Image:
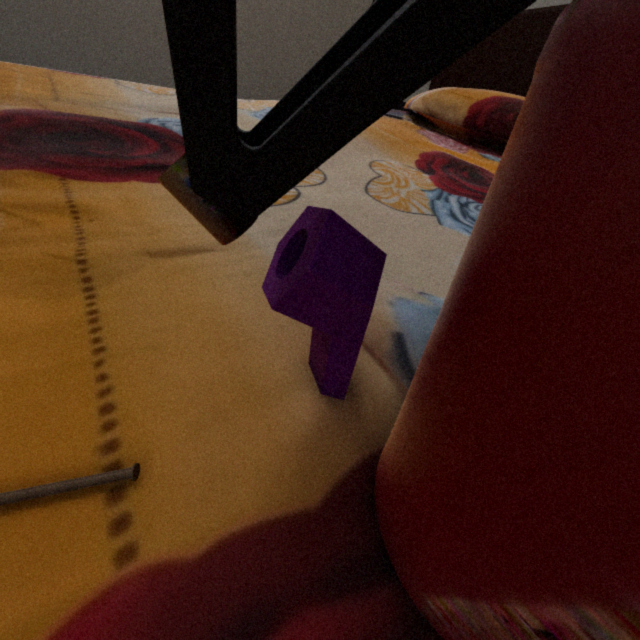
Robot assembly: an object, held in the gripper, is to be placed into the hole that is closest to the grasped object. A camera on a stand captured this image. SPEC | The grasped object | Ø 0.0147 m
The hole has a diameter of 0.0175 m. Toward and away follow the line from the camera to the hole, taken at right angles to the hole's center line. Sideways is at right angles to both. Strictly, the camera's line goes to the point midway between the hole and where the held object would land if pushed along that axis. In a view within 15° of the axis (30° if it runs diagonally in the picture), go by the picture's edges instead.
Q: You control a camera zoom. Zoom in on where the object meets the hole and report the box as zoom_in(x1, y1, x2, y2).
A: zoom_in(110, 110, 340, 340)
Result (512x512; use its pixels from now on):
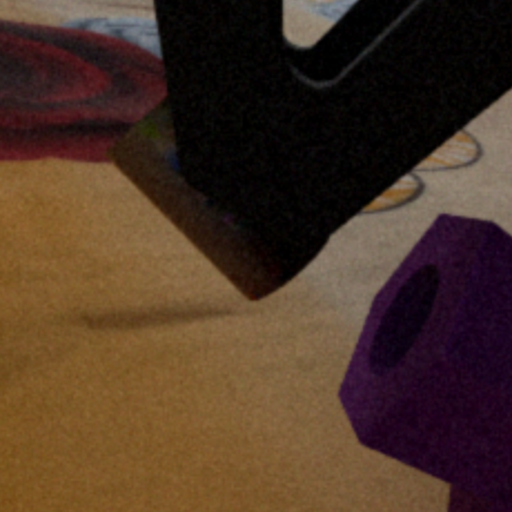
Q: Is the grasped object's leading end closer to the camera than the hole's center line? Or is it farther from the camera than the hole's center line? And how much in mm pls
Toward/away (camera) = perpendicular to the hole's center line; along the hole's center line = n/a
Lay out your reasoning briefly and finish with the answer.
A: Leading end at (288, 262), hole at (401, 320)
Gap along the axis ≈ 16.0 mm
Pushed straight in, it lands at (391, 323)
Its miss has a component of 7.5 px farther from the camera
Scale that way ≈ 2.2 px/mm
Offset = 7.5 / 2.2 = 3.4 mm
Final answer: farther, 3.4 mm
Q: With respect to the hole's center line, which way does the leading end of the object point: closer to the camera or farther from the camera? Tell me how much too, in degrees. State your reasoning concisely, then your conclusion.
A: If it were straight, the object would be seen about 84° from end-on
It's seen about 77° from end-on
Its rear end leans 84 - 77 = 7° closer to the camera, so its leading end points farther from the camera
Final answer: farther, 7°
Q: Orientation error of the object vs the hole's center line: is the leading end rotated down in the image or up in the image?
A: down
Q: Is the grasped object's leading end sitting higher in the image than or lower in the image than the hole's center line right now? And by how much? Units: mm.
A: lower, 1.1 mm
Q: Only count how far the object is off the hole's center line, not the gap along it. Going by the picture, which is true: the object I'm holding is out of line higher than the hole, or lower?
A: lower
